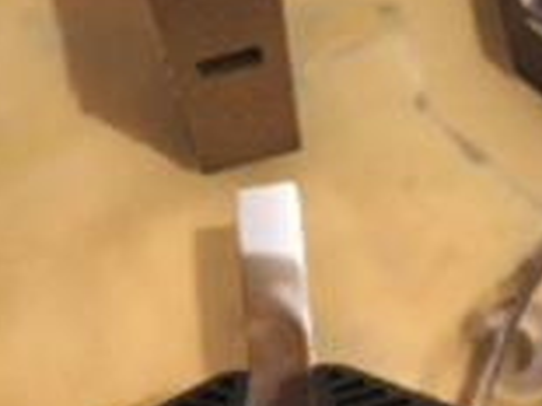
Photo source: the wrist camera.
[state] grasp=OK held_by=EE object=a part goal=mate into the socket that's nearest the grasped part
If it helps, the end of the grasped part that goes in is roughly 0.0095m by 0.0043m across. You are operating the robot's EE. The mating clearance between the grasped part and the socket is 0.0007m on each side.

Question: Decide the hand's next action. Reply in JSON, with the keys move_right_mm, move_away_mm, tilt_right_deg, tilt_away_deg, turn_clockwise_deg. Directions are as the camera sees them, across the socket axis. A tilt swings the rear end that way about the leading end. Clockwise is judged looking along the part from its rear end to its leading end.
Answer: {"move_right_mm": 0.0, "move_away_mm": -6.3, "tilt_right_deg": 10, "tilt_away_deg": 0, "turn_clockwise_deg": 7}
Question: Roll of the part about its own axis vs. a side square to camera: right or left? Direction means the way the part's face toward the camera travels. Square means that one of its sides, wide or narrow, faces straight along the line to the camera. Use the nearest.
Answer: left
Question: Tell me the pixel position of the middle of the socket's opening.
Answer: (229, 63)
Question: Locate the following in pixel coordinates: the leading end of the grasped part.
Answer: (266, 191)
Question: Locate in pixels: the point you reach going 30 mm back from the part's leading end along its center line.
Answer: (283, 377)
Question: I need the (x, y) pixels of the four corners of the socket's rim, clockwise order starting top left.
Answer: (193, 63), (260, 45), (263, 63), (198, 81)
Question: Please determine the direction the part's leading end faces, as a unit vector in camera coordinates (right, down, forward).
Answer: [-0.09, -0.97, 0.24]
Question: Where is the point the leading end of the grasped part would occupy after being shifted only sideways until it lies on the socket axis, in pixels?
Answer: (261, 174)
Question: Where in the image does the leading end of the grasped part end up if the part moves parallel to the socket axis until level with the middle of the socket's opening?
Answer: (234, 82)
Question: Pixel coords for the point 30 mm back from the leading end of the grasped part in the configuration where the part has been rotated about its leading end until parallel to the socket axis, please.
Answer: (317, 371)
